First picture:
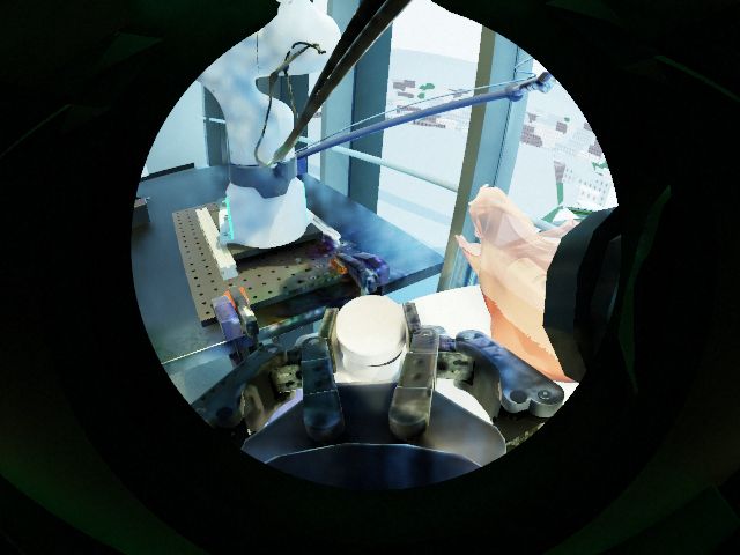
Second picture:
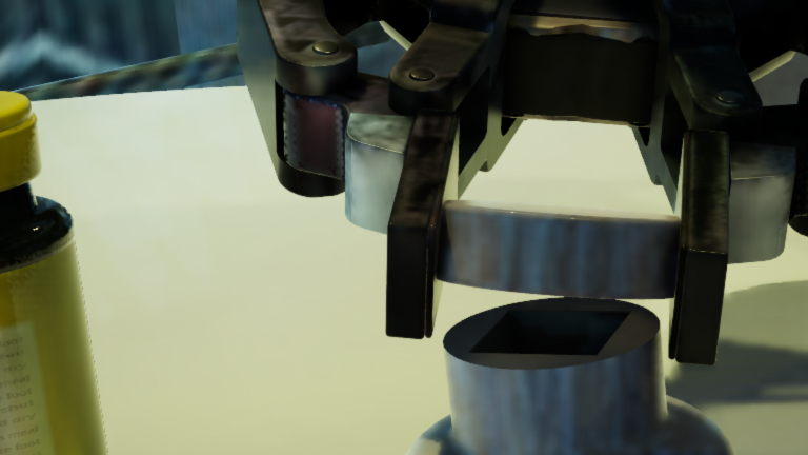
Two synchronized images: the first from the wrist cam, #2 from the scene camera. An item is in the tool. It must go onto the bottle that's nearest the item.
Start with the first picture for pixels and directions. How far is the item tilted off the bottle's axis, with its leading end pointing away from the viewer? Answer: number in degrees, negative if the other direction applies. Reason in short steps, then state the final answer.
Leading end at (371, 334)
10 mm back along its center line: (370, 325)
If it were straight, that would be at (373, 321)
The difference has a component of 3.1 px toward the viewer
At about 1.23 px/mm, that's 3.1 / 1.23 = 2.5 mm
Its top leans asin(2.5 / 10) = 14° that way, so its leading end points away from the viewer
=> 14

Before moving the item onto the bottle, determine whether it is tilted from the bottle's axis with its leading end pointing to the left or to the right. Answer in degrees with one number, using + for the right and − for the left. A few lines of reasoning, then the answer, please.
Leading end at (371, 334)
10 mm back along its center line: (370, 325)
If it were straight, that would be at (373, 321)
The difference has a component of 2.2 px to the left
At about 1.82 px/mm, that's 2.2 / 1.82 = 1.2 mm
Its top leans asin(1.2 / 10) = 7° that way, so its leading end points to the right
=> 7

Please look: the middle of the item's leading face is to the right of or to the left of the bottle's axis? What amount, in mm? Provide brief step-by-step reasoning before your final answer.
Leading end at (371, 334), bottle at (373, 343)
Gap along the axis ≈ 7.5 mm
Pushed straight on, it lands at (370, 343)
Its miss has a component of 2.8 px to the left
Scale that way ≈ 1.7 px/mm
Offset = 2.8 / 1.7 = 1.6 mm
=> 1.6 mm left
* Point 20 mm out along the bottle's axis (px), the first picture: (376, 318)
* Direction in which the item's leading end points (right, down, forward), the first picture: [0.06, 0.66, 0.75]
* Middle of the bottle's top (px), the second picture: (550, 331)
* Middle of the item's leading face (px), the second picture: (557, 286)
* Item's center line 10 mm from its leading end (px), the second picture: (561, 223)
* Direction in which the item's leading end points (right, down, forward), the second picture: [-0.07, 1.00, 0.05]
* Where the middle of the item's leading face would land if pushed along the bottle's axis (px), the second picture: (561, 331)
